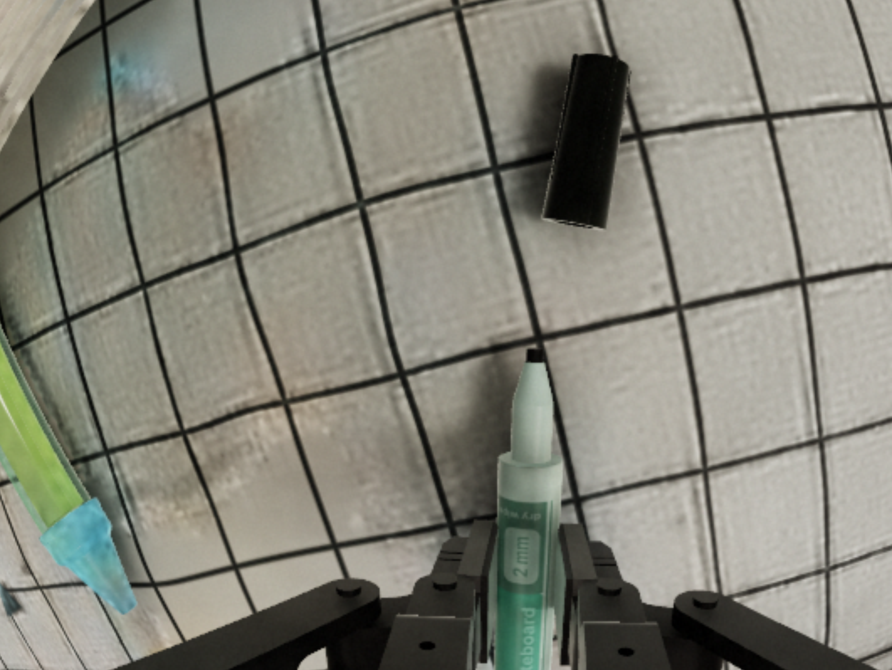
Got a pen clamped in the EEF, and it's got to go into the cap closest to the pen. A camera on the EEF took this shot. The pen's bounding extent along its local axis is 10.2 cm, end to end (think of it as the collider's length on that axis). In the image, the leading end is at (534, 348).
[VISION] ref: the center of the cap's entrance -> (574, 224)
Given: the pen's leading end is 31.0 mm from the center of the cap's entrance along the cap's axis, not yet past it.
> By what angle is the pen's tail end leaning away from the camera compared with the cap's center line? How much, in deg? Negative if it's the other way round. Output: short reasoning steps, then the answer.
If it were straight, the pen would be seen about 99° from end-on
It's seen about 95° from end-on
Its tail end leans 99 - 95 = 4° nearer to the camera, so its leading end points further from the camera
Final answer: -4

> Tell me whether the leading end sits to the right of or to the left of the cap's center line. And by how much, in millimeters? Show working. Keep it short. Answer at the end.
Leading end at (534, 348), cap at (574, 224)
Gap along the axis ≈ 31.0 mm
Pushed straight in, it lands at (557, 221)
Its miss has a component of 16.9 px to the left
Scale that way ≈ 4.22 px/mm
Offset = 16.9 / 4.22 = 4.0 mm
Final answer: 4.0 mm left
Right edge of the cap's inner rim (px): (595, 228)
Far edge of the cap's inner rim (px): (573, 225)
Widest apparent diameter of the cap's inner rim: 43 px
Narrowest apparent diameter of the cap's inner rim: 3 px
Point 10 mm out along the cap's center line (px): (566, 265)
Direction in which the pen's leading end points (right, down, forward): [0.04, -0.99, -0.16]
